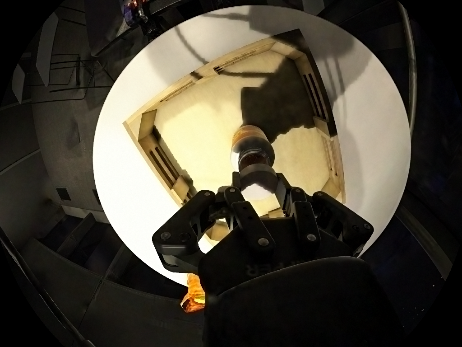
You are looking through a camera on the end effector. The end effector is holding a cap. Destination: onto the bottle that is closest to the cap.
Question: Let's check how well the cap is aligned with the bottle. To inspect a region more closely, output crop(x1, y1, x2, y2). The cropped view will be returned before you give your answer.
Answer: crop(200, 140, 300, 240)
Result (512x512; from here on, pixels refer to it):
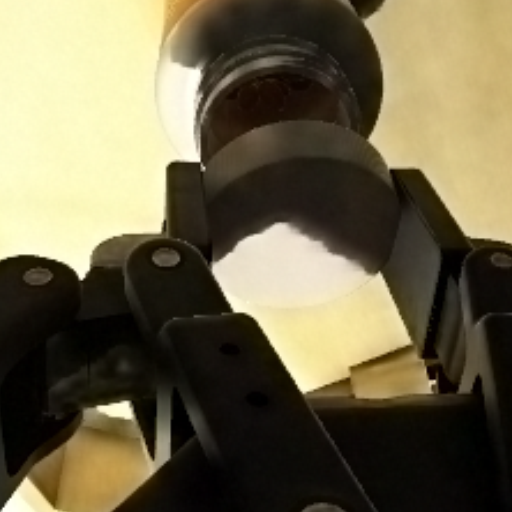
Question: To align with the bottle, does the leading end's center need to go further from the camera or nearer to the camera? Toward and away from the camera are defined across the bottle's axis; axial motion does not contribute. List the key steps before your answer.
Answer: Leading end at [293, 201], bottle at [280, 141]
Gap along the axis ≈ 17.3 mm
Pushed straight on, it lands at [285, 162]
Its miss has a component of 21.7 px further from the camera
Scale that way ≈ 4.1 px/mm
Offset = 21.7 / 4.1 = 5.3 mm
Answer: nearer
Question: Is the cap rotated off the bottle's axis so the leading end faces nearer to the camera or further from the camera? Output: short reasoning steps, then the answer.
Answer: Leading end at [293, 201]
10 mm back along its center line: [299, 236]
If it were straight, that would be at [298, 228]
The difference has a component of 8.7 px further from the camera
At about 4.4 px/mm, that's 8.7 / 4.4 = 2.0 mm
Its back end leans asin(2.0 / 10) = 12° that way, so its leading end points nearer to the camera
Answer: nearer
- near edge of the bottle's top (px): [264, 66]
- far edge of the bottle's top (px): [293, 210]
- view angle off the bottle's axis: 26 degrees
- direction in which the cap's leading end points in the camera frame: [0.00, -0.63, 0.78]
